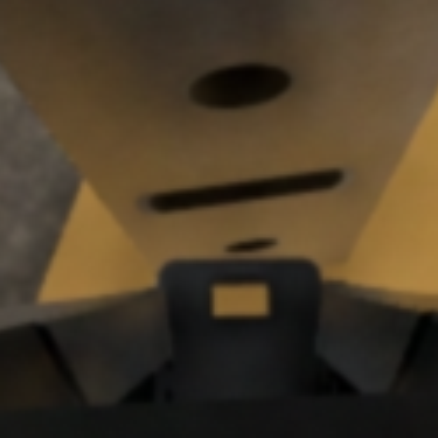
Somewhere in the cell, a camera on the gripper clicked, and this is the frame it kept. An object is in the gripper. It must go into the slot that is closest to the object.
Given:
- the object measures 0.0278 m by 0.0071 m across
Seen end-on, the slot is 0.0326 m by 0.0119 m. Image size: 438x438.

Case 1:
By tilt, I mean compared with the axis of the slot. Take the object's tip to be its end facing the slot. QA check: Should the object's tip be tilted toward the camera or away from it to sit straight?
The tip should be tilted 2° away from the camera.
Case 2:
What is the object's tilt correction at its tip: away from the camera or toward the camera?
The tip needs 2° away from the camera.
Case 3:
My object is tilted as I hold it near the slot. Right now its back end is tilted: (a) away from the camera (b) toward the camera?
a
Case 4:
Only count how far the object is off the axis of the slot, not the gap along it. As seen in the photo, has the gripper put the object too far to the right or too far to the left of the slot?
It has put it too far to the left.
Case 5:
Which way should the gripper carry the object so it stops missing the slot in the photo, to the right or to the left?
It should carry it to the right.
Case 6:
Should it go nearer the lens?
No
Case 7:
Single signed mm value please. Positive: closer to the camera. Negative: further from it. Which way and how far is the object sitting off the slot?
8.1
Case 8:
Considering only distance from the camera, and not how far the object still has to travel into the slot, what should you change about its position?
Move it farther from the camera
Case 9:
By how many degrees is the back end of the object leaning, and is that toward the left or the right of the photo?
6°, toward the left.
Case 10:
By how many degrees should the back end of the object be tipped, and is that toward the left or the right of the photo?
6°, toward the right.
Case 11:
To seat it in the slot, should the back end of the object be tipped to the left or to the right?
right
